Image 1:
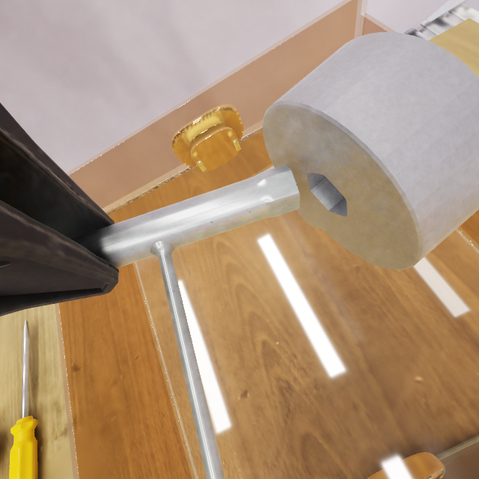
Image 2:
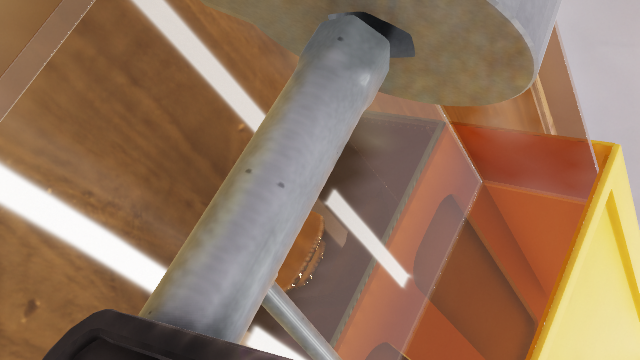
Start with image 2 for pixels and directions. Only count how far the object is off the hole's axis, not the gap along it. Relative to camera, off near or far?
Near
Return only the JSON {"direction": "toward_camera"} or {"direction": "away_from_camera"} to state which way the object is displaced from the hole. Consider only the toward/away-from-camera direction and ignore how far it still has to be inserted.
{"direction": "toward_camera"}
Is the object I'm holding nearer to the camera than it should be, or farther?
It's nearer than it should be.
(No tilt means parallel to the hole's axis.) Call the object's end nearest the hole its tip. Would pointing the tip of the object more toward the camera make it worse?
No
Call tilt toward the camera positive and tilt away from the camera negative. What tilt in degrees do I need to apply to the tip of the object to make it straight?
+21°
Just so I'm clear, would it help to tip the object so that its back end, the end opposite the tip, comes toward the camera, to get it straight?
No
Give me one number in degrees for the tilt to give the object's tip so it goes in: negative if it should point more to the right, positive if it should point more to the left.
+7°
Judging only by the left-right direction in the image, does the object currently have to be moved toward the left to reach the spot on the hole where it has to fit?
No
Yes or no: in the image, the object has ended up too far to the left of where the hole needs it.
Yes
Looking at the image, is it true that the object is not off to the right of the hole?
Yes
